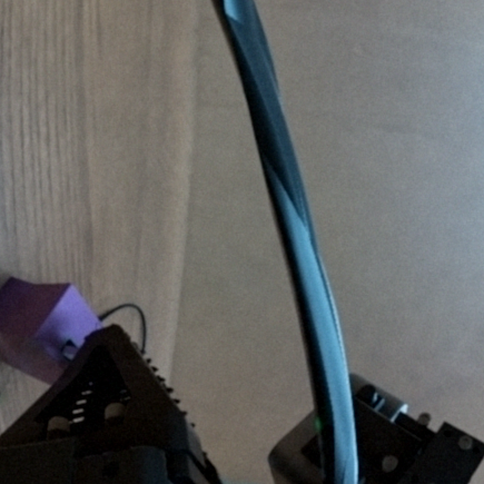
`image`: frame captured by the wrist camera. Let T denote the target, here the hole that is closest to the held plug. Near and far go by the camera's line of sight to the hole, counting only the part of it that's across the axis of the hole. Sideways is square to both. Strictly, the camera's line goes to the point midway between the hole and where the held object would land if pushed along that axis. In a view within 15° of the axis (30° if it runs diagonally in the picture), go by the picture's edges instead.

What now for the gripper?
Roll the held plug 11 deg clockwise, as seen from its back end. Shift the held plug 0.003 m away from the camera. Then push it straight in.
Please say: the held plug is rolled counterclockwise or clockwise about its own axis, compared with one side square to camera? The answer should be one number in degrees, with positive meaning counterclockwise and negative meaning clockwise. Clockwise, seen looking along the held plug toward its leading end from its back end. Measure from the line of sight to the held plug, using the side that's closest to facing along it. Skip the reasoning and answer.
-21
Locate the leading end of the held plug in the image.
(71, 354)
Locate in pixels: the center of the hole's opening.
(73, 354)
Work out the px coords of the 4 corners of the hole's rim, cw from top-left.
(69, 337), (86, 356), (77, 371), (59, 351)
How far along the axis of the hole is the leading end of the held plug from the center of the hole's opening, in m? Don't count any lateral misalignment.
0.001 m
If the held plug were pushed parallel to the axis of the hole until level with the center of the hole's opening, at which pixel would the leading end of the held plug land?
(69, 354)
